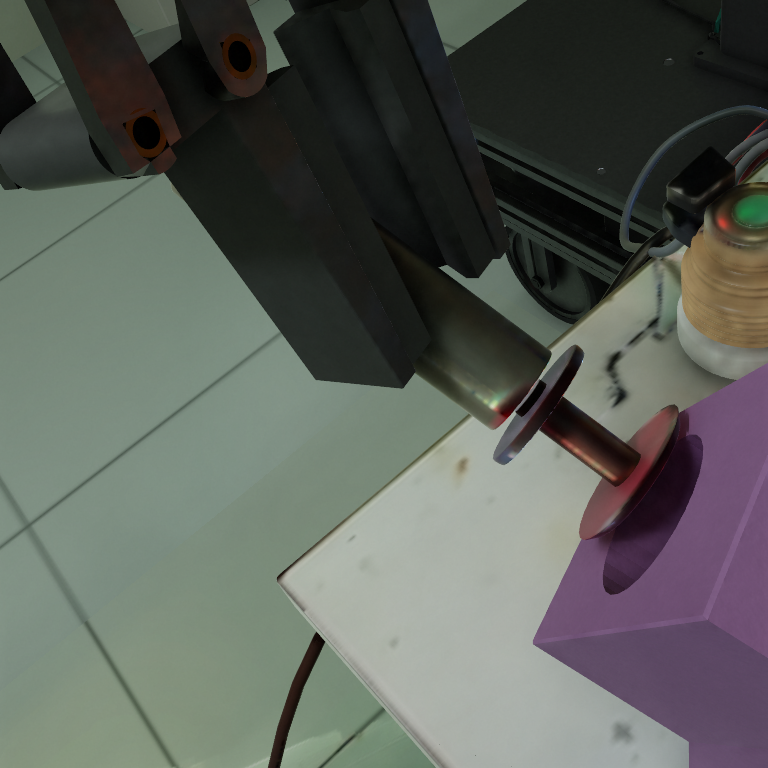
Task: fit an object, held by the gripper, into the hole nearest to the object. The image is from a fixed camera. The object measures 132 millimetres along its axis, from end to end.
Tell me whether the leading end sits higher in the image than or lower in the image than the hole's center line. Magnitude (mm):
Higher, 4.2 mm
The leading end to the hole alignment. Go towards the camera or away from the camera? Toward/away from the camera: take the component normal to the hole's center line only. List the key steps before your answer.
Leading end at (637,477), hole at (651,512)
Gap along the axis ≈ 2.0 mm
Pushed straight in, it lands at (645,482)
Its miss has a component of 21.0 px away from the camera
Scale that way ≈ 1.67 px/mm
Offset = 21.0 / 1.67 = 12.6 mm
=> Towards
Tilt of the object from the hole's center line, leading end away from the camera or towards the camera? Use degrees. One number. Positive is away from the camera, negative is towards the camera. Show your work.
Leading end at (637,477)
30 mm back along its center line: (515,386)
If it were straight, that would be at (508,396)
The difference has a component of 0.6 px away from the camera
At about 0.67 px/mm, that's 0.6 / 0.67 = 0.9 mm
Its tail end leans asin(0.9 / 30) = 2° that way, so its leading end points towards the camera
=> -2
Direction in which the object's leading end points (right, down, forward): [0.80, 0.60, -0.02]
